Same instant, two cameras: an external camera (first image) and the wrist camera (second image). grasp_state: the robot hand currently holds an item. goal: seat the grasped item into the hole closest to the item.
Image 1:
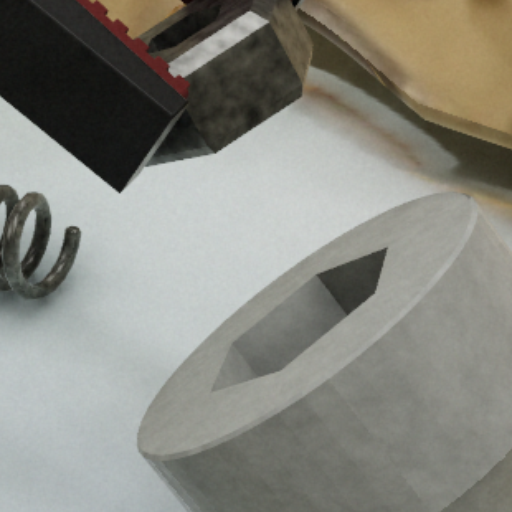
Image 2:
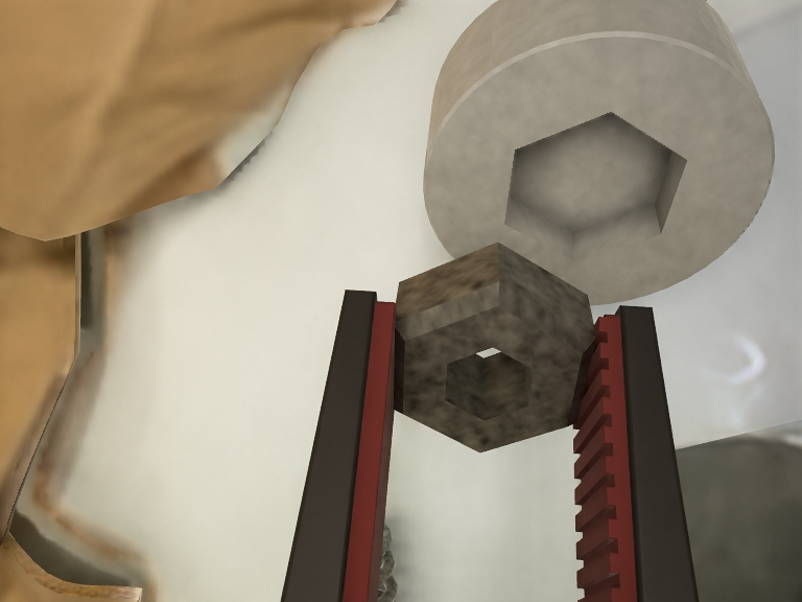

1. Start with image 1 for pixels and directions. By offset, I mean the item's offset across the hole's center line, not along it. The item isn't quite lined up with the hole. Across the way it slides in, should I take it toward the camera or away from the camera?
toward
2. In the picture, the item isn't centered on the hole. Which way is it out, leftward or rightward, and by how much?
Rightward, 11 mm
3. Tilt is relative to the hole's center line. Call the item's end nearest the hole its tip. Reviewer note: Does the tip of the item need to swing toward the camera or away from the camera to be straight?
The tip needs to swing 9° toward the camera.
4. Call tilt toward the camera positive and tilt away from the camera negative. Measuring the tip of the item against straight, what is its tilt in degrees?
-9°
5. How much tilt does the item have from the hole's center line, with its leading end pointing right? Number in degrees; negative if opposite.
-7
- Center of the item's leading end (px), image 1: [229, 112]
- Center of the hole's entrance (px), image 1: [299, 319]
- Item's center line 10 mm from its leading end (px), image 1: [199, 59]
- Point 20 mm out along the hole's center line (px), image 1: [222, 218]
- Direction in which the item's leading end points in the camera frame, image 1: [0.49, 0.79, 0.36]
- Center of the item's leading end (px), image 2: [487, 324]
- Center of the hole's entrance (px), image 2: [590, 193]
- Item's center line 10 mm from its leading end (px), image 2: [488, 362]
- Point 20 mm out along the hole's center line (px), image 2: [600, 266]
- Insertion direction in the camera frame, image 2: [0.09, -0.73, 0.68]
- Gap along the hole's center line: 30 mm
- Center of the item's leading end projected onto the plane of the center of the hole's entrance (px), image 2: [489, 210]
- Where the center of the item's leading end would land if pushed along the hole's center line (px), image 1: [338, 257]
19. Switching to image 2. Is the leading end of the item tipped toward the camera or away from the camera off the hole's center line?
Away
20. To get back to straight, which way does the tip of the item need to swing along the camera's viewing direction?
Toward the camera
